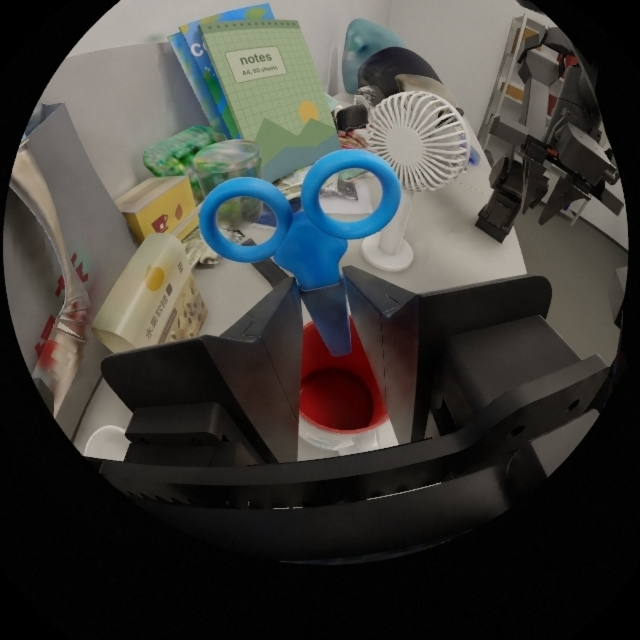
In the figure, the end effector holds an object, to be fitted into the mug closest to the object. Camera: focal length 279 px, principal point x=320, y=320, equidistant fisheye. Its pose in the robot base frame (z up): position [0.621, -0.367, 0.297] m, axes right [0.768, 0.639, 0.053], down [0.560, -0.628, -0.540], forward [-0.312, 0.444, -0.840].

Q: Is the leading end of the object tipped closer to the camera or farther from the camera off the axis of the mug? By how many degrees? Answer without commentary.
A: 7° farther
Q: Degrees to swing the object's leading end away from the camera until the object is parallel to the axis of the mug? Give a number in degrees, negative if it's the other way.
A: -7
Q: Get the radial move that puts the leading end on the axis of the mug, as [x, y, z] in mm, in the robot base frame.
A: [9.0, -6.8, 0.0]
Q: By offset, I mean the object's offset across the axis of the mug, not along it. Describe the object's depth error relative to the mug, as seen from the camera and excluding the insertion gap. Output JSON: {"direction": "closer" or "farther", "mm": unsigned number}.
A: {"direction": "farther", "mm": 9.7}
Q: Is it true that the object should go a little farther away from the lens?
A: No
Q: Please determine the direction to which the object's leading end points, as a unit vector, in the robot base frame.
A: [0.16, 0.18, -0.97]
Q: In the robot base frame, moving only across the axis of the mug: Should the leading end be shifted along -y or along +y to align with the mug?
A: -y
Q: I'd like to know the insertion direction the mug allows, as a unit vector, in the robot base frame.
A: [0.00, 0.00, -1.00]
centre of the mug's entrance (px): x=346, y=368
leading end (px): x=341, y=352
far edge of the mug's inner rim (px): x=360, y=319
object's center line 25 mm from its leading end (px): x=336, y=334
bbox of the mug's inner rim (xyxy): [283, 316, 405, 430]
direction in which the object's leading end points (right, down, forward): [0.19, 0.50, 0.85]
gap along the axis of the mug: 0.6 mm
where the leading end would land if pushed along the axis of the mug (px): x=341, y=352
